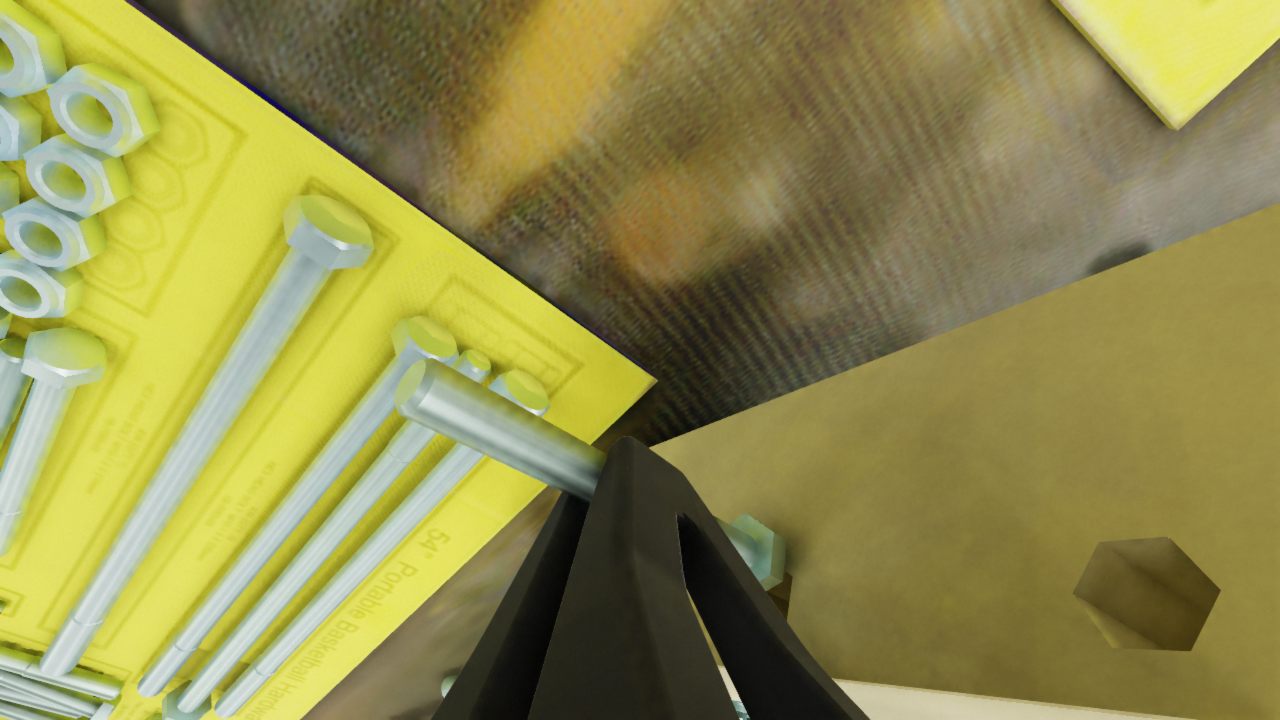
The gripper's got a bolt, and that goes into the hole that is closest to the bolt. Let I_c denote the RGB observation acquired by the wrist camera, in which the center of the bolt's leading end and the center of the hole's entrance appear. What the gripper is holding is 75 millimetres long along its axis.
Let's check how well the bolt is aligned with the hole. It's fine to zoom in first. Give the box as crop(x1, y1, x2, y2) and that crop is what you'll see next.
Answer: crop(450, 270, 880, 700)
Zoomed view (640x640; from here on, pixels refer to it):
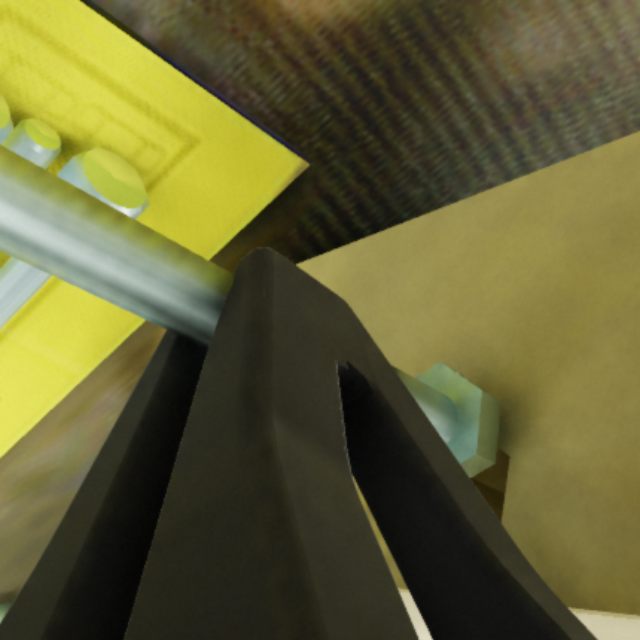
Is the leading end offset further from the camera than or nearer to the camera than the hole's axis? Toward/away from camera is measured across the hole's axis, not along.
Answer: further
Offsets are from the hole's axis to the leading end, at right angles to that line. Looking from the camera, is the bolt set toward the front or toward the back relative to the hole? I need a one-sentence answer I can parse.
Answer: It is set toward the back.
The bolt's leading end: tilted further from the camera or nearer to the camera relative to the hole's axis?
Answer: further
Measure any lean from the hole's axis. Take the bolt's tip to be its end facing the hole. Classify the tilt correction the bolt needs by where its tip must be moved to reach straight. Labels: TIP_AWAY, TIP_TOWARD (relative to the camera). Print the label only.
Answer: TIP_TOWARD
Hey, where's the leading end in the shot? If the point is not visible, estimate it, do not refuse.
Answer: (456, 432)
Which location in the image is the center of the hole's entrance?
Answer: (466, 490)
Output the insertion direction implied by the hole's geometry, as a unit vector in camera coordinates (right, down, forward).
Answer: [0.81, 0.48, 0.35]
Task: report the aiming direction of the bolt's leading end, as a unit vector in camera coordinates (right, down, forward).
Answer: [0.65, 0.47, 0.60]
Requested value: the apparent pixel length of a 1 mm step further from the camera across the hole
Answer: 5.4
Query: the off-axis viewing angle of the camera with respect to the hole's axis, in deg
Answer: 50 deg
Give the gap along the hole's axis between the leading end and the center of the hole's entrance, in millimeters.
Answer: 2.6 mm
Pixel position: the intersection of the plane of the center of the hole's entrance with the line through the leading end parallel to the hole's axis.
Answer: (471, 439)
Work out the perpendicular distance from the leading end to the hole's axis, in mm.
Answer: 6.4 mm
